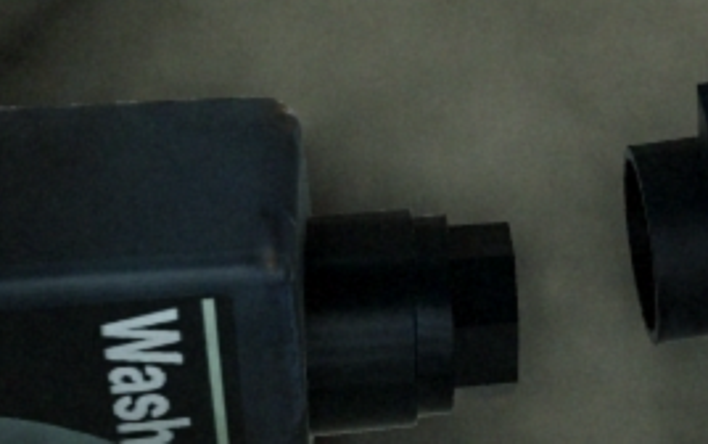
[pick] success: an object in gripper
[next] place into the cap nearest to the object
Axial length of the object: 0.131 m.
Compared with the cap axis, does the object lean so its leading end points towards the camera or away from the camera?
Away
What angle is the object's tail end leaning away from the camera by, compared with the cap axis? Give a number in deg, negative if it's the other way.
-3
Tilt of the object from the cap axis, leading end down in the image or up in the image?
Down
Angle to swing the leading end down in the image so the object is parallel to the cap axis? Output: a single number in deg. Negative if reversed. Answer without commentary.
-4
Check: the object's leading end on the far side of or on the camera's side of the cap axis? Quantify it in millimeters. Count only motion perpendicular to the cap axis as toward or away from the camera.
Unclear from this view: probably between 5.0 mm to the camera's side and 10.0 mm to the far side. I'd look again from closer, or from another side.
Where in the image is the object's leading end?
[510, 307]
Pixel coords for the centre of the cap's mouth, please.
[639, 244]
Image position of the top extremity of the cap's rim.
[627, 158]
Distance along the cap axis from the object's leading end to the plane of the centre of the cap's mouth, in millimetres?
20.7 mm
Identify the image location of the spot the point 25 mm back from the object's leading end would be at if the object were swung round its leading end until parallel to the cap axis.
[338, 335]
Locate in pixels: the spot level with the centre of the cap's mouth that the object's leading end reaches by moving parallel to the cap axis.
[647, 285]
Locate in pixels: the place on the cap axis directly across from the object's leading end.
[505, 265]
